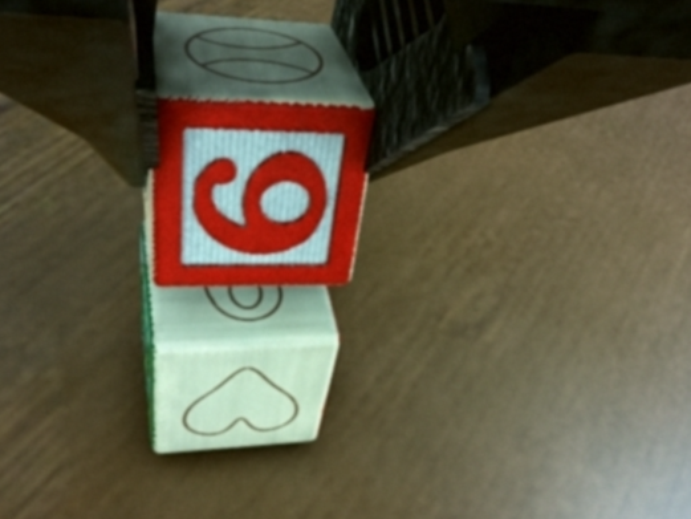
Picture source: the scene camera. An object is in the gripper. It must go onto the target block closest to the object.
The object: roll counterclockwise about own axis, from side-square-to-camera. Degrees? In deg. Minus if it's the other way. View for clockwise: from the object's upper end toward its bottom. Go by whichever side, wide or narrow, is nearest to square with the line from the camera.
8.9
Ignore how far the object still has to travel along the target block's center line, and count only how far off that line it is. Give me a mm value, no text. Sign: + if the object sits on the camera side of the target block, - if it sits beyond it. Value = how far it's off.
-1.8
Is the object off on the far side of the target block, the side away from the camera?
Yes
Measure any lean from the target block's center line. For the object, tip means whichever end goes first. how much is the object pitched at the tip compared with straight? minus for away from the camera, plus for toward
+10.3°
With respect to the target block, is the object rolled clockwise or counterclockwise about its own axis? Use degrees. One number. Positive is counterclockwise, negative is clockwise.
-1.1
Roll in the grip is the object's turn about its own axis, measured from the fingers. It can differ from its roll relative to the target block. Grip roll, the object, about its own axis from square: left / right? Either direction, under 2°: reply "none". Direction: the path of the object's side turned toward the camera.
none
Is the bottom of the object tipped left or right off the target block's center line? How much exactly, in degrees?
Right, 1.5°
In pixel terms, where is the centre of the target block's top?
(238, 275)
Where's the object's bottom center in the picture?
(242, 235)
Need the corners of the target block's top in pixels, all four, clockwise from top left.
(140, 214), (310, 213), (342, 339), (151, 348)
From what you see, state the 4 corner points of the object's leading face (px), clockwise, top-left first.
(142, 186), (316, 190), (351, 289), (150, 292)
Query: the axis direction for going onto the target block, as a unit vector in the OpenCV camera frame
[-0.20, 0.64, 0.75]
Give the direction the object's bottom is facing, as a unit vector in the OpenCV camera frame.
[-0.16, 0.77, 0.62]
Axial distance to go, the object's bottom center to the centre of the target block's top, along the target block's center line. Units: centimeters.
0.74 cm
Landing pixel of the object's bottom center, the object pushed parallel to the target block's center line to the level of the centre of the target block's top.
(239, 267)
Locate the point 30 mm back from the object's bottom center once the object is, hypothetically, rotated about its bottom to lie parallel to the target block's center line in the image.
(258, 74)
